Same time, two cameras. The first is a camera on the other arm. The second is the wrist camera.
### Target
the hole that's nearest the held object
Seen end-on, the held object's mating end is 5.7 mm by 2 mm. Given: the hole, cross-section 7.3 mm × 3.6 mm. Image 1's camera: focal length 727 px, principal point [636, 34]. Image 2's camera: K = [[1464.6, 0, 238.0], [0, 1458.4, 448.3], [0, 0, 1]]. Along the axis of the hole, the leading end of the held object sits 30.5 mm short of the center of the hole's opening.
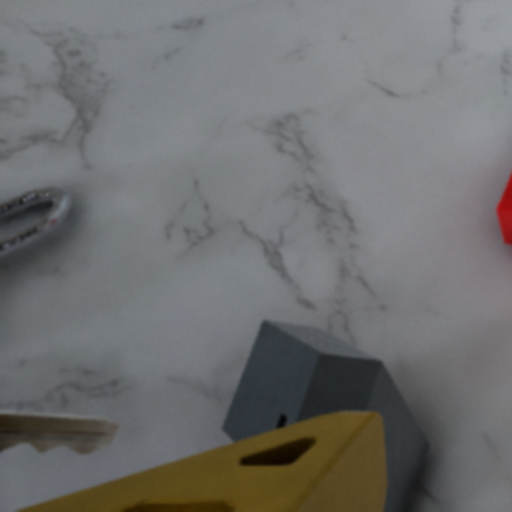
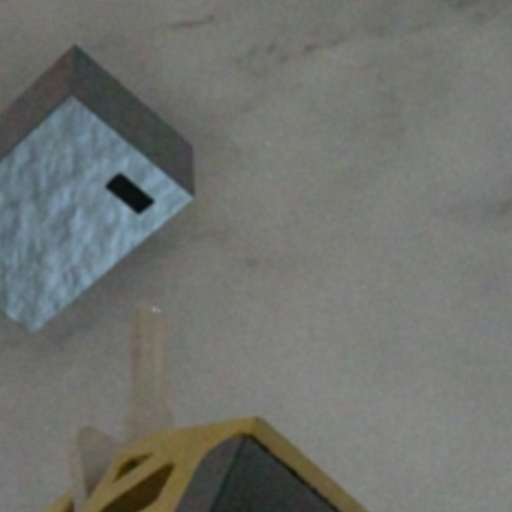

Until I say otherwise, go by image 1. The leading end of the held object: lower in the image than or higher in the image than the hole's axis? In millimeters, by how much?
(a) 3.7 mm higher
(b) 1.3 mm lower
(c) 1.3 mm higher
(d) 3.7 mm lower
b

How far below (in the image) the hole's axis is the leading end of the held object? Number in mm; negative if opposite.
+1.3

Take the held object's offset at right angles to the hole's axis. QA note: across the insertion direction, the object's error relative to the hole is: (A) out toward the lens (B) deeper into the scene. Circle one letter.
A

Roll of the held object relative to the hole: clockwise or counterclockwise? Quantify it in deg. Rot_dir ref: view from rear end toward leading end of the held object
2° counterclockwise

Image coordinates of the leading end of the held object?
[114, 434]

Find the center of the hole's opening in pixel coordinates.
[277, 434]

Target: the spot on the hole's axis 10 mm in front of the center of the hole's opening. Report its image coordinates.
[227, 431]

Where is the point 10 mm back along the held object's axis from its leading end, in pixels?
[47, 431]

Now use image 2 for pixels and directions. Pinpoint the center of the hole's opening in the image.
[129, 193]

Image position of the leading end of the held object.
[149, 308]

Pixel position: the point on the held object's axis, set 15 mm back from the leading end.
[150, 381]

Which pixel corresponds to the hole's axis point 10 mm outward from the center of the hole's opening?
[128, 233]

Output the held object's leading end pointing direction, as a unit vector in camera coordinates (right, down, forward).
[-0.06, -0.68, 0.74]

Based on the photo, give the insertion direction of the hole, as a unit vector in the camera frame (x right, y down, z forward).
[-0.04, -0.69, 0.73]

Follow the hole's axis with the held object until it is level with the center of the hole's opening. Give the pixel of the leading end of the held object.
[150, 179]

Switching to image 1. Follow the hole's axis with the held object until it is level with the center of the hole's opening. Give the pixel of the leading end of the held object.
[283, 442]

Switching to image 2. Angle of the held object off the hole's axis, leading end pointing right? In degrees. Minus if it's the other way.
-1
